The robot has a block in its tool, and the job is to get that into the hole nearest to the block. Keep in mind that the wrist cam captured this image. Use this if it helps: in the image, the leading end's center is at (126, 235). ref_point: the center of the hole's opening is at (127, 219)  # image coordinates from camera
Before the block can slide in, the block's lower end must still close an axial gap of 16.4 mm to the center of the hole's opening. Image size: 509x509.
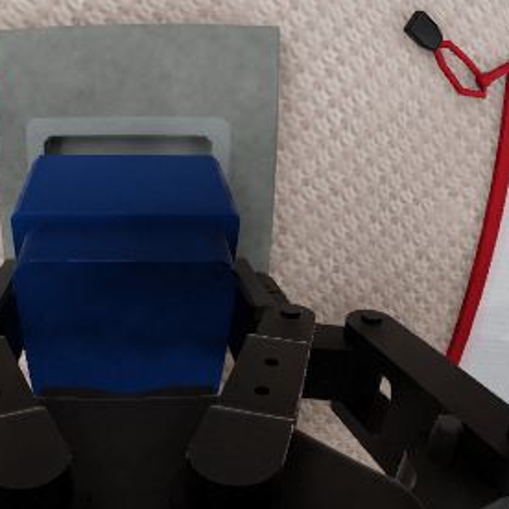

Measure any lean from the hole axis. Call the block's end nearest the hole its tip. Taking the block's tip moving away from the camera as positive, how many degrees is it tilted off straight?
-12°
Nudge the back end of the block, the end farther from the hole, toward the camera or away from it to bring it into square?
Toward the camera
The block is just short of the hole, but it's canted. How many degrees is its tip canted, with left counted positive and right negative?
+7°
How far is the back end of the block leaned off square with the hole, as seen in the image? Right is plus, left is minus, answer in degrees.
7°
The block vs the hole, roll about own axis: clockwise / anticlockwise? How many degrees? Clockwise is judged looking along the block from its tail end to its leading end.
1° clockwise
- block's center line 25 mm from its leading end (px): (125, 280)
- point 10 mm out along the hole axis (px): (125, 228)
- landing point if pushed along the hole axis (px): (129, 221)
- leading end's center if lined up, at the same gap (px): (123, 234)
